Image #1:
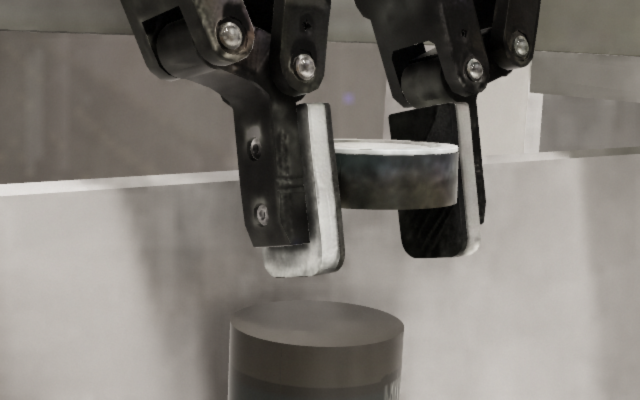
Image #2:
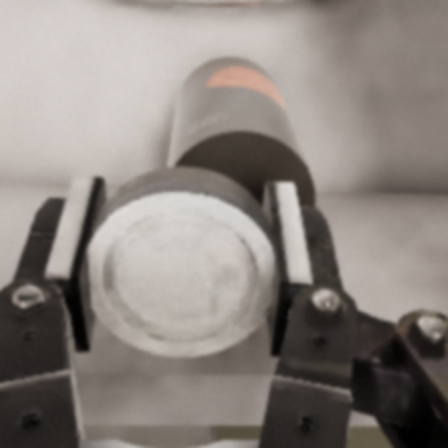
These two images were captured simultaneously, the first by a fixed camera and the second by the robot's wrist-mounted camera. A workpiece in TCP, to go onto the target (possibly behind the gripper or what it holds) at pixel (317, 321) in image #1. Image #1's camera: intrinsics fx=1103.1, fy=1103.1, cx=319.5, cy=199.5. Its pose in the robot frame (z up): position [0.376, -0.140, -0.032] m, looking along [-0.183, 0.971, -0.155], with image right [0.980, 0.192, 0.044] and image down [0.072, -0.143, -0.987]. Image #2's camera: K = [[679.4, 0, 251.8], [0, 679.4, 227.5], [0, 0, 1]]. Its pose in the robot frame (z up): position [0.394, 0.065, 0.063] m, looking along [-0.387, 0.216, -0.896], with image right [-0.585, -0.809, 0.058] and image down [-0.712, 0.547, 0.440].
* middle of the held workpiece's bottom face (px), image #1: (370, 199)
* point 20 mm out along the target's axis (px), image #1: (321, 236)
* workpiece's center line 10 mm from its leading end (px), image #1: (371, 156)
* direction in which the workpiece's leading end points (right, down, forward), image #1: [-0.02, 0.99, 0.11]
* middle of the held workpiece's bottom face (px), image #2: (183, 249)
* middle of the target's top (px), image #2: (239, 204)
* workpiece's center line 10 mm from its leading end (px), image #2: (181, 273)
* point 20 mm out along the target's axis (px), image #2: (243, 239)
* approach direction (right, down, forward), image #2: [-0.06, -0.44, 0.90]
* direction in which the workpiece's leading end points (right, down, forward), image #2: [-0.05, -0.48, 0.87]
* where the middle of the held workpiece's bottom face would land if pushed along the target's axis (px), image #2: (187, 199)
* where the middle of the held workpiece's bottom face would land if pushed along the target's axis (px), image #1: (364, 314)
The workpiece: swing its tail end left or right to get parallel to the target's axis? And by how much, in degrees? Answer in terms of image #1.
right, 1 degree
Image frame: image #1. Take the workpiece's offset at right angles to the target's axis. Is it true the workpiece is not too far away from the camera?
No
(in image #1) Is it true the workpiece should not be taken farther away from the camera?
Yes
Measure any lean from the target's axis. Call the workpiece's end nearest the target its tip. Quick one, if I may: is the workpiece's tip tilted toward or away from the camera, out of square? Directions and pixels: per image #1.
Toward
